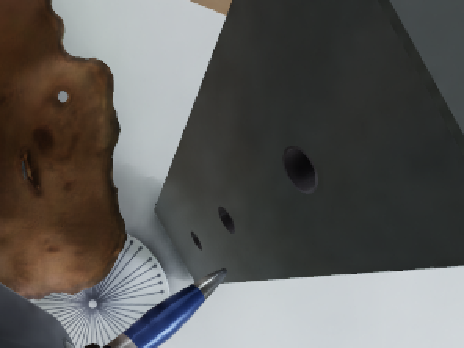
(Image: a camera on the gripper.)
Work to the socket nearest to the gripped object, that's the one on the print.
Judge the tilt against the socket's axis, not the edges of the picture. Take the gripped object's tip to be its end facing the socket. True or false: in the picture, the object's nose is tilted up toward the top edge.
True
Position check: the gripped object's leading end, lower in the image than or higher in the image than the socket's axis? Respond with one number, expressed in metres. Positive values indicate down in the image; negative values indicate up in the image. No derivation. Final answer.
0.015
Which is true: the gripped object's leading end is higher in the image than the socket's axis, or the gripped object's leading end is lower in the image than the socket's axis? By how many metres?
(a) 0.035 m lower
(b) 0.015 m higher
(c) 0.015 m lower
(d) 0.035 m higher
c
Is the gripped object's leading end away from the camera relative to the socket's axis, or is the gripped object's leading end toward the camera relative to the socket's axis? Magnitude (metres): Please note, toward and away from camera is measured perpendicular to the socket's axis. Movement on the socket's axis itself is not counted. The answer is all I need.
0.001 m away
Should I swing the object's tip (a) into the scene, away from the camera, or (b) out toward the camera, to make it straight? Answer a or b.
b
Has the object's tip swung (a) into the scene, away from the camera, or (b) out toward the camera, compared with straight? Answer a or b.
a
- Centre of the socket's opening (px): (226, 220)
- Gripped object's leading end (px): (225, 270)
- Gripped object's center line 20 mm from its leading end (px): (186, 302)
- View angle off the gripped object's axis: 55.4°
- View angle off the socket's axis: 71.6°
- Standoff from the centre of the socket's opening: 0.009 m
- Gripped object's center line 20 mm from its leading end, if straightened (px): (176, 298)
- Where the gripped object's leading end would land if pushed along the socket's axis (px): (247, 257)
